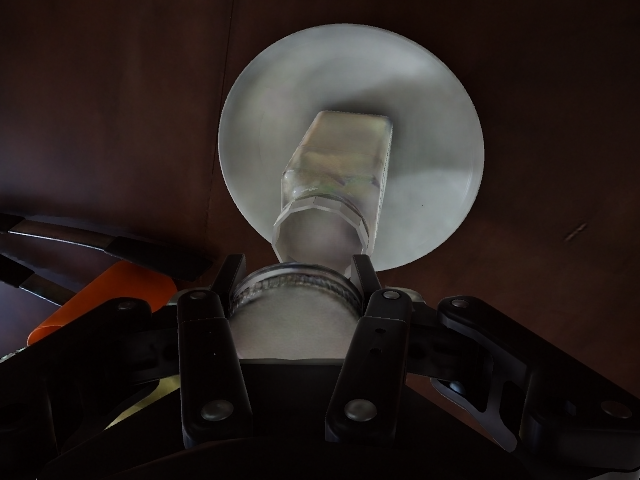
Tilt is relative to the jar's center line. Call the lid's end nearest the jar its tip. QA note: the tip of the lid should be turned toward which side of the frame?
Right
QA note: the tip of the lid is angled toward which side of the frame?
Left
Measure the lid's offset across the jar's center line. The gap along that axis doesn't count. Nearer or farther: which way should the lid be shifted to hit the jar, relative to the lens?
Farther
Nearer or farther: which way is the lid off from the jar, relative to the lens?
Nearer
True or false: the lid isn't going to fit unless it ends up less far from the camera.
False
